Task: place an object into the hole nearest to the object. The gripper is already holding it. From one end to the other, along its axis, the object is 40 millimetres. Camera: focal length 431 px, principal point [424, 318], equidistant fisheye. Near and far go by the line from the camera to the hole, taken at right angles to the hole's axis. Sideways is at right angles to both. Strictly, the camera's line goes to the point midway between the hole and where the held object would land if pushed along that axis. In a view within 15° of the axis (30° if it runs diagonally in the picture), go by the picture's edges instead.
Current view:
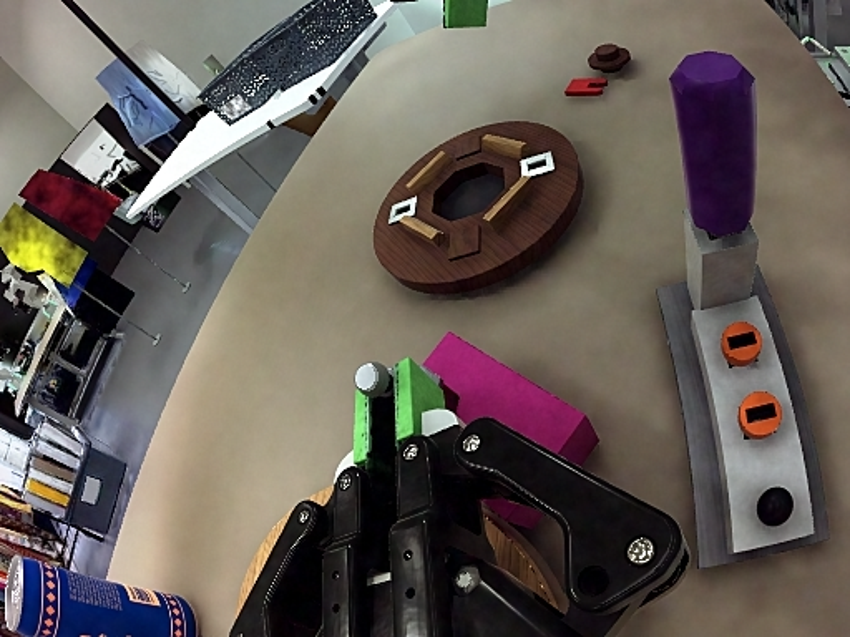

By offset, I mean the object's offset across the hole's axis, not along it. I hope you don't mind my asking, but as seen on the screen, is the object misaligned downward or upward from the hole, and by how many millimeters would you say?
Upward, 1 mm
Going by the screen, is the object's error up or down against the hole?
The error is up on the screen.
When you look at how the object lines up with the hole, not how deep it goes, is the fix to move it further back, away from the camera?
Yes
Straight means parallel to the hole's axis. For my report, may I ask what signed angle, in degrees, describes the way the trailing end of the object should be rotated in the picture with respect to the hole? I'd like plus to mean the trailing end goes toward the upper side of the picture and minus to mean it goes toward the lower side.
+11°
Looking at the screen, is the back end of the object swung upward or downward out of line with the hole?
downward
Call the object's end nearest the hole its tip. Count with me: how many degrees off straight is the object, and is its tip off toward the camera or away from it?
12 degrees, away from the camera.
